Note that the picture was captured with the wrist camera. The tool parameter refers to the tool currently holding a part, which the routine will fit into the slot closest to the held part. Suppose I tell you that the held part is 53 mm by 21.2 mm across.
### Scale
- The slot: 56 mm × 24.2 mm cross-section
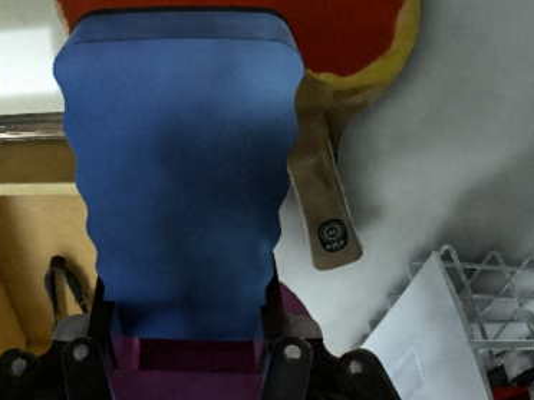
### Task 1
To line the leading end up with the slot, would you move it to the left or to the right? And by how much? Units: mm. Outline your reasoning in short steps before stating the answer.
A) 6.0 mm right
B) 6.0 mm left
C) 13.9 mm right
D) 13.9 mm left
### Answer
Leading end at x=186, y=316, slot at x=201, y=345
Gap along the axis ≈ 21.6 mm
Pushed straight in, it lands at x=186, y=346
Its miss has a component of 14.9 px to the left
Scale that way ≈ 2.49 px/mm
Offset = 14.9 / 2.49 = 6.0 mm
=> A

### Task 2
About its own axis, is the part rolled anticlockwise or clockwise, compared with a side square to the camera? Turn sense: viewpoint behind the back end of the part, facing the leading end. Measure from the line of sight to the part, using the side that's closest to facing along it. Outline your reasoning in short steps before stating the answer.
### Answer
Across its leading end, its midline runs from x=123, y=313 to x=250, y=318
Square to the camera, that would run from x=123, y=316 to x=250, y=314
So it's rolled about 4° clockwise
=> Clockwise

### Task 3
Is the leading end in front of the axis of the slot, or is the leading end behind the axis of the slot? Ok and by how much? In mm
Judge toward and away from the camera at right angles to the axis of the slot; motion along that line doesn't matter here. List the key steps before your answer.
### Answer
Leading end at x=186, y=316, slot at x=201, y=345
Gap along the axis ≈ 21.6 mm
Pushed straight in, it lands at x=186, y=346
Its miss has a component of 1.3 px toward the viewer
Scale that way ≈ 2.12 px/mm
Offset = 1.3 / 2.12 = 0.6 mm
=> In front, 0.6 mm

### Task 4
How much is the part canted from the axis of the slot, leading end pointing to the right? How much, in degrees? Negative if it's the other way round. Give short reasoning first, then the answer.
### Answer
Leading end at x=186, y=316
50 mm back along its center line: x=184, y=214
If it were straight, that would be at x=186, y=214
The difference has a component of 1.6 px to the left
At about 3.54 px/mm, that's 1.6 / 3.54 = 0.5 mm
Its back end leans asin(0.5 / 50) = 1° that way, so its leading end points to the right
=> +1

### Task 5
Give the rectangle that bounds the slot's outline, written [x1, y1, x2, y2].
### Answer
[129, 318, 272, 374]

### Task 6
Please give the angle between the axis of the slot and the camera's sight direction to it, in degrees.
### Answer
31°

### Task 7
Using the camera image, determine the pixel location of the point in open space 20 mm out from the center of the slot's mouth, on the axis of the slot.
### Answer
x=203, y=317

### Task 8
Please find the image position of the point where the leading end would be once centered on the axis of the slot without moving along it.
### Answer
x=203, y=315
